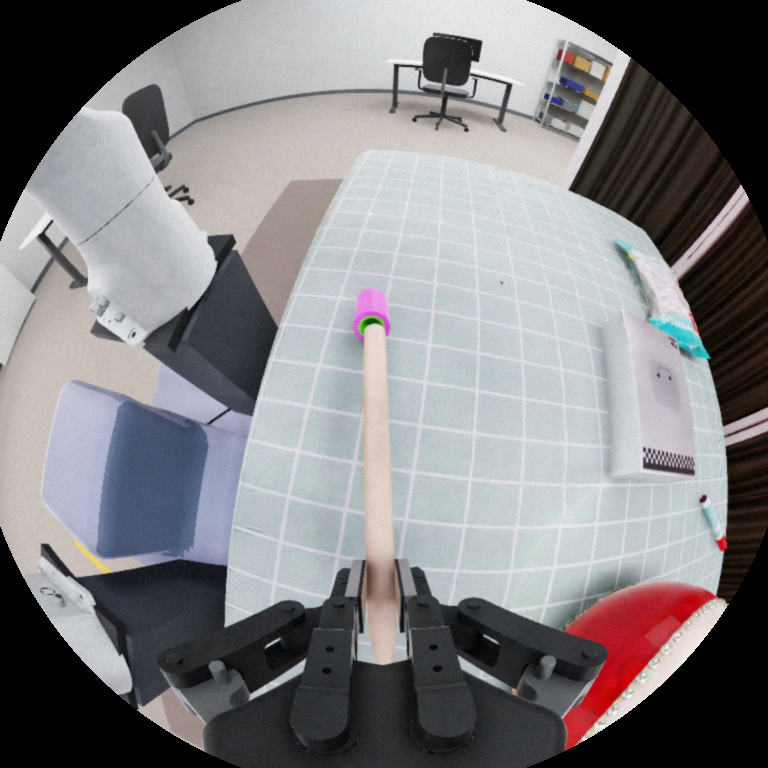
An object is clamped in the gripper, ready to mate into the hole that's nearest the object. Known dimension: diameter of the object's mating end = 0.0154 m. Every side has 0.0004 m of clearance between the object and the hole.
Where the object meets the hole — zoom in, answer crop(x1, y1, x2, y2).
crop(340, 290, 440, 390)
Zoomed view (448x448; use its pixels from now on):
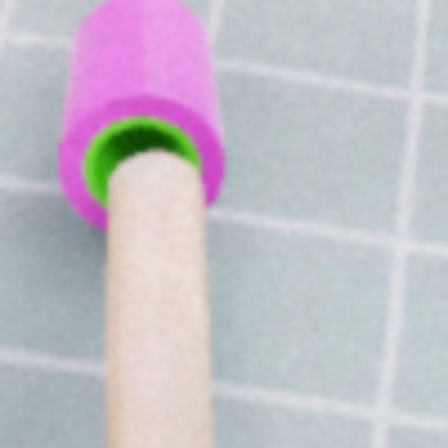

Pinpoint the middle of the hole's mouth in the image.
(141, 169)

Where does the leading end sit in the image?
(155, 171)

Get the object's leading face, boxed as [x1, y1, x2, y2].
[114, 144, 196, 197]

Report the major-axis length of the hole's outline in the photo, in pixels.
97

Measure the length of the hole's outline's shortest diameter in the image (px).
84

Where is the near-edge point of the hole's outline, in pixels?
(141, 125)

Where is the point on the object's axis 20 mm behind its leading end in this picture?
(157, 271)

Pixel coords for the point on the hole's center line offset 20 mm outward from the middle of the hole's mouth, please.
(142, 232)

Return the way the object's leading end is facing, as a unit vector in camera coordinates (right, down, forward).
[-0.03, -0.88, 0.48]

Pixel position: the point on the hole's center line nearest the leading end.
(141, 181)

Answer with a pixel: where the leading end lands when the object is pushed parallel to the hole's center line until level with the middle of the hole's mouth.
(154, 159)

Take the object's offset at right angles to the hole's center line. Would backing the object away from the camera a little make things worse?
No

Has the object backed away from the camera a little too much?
No

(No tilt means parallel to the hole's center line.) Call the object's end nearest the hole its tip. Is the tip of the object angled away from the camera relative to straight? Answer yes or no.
no

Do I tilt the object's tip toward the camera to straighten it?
No.

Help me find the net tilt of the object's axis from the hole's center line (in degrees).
20
